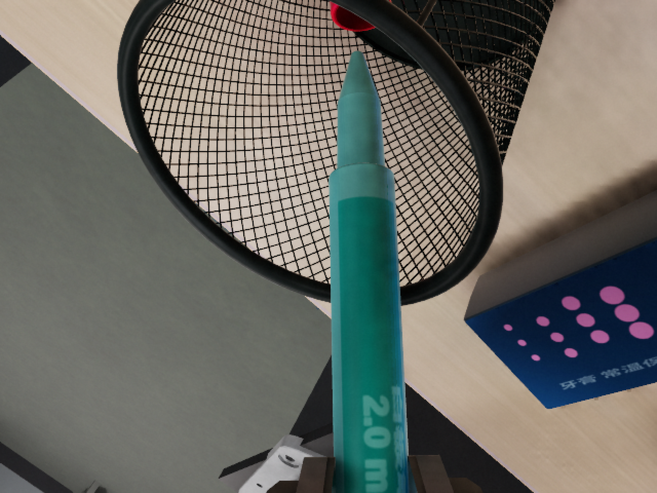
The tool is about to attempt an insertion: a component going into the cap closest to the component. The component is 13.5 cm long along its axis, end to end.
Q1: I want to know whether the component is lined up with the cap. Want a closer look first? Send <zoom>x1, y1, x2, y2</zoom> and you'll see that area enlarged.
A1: <zoom>260, 0, 450, 190</zoom>
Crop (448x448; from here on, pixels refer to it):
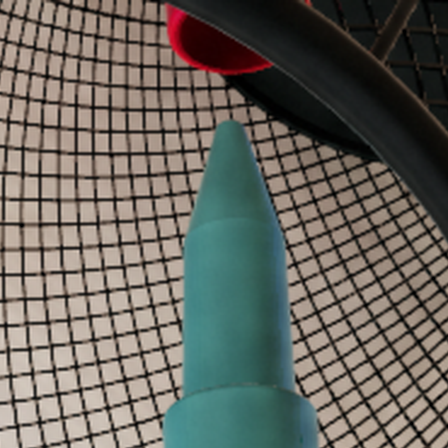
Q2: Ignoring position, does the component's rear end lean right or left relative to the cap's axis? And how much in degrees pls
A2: 4 degrees left
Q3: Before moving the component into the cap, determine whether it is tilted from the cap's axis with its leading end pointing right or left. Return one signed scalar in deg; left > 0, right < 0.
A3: -4
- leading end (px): (230, 125)
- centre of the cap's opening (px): (240, 31)
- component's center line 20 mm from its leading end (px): (235, 286)
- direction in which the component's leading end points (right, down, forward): [-0.02, -0.95, 0.32]
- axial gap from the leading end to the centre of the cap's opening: 0.012 m
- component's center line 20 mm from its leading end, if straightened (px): (248, 284)
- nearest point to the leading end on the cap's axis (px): (251, 123)
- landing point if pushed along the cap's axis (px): (219, 32)
